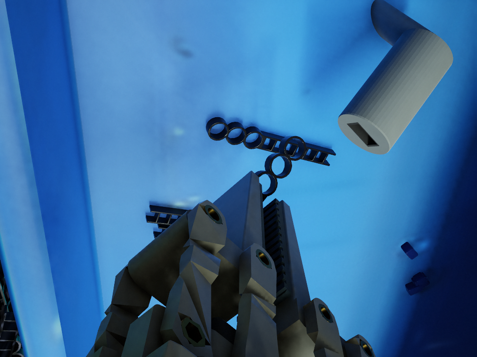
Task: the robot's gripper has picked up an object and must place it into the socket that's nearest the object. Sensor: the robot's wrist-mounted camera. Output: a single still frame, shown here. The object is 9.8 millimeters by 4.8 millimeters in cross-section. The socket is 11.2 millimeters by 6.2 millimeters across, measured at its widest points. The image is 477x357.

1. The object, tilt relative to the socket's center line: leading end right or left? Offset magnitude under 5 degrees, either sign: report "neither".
neither

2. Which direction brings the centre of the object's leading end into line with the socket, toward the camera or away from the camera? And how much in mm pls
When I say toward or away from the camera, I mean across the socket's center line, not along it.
toward, 12.5 mm

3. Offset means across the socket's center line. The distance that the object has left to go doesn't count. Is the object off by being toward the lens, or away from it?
Away from the lens, 12.5 mm.

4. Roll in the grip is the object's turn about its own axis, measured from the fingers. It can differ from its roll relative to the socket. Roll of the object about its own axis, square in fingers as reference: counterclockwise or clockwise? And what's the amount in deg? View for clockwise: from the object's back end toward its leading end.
clockwise, 1 degree

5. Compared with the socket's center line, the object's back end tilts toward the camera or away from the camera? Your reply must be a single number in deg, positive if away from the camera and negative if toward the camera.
4

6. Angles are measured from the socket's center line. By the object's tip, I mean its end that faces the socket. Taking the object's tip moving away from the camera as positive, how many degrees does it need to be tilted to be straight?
4°

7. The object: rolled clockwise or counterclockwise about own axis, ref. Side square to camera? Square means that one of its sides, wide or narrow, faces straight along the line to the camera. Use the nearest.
clockwise
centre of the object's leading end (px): (300, 138)
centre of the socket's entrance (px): (362, 134)
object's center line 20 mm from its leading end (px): (268, 177)
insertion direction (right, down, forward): [0.60, -0.76, 0.25]
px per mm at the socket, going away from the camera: 1.2
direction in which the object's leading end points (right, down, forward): [0.63, -0.76, 0.17]
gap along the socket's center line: 11.4 mm
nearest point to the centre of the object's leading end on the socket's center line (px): (345, 157)
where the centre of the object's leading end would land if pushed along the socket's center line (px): (316, 117)
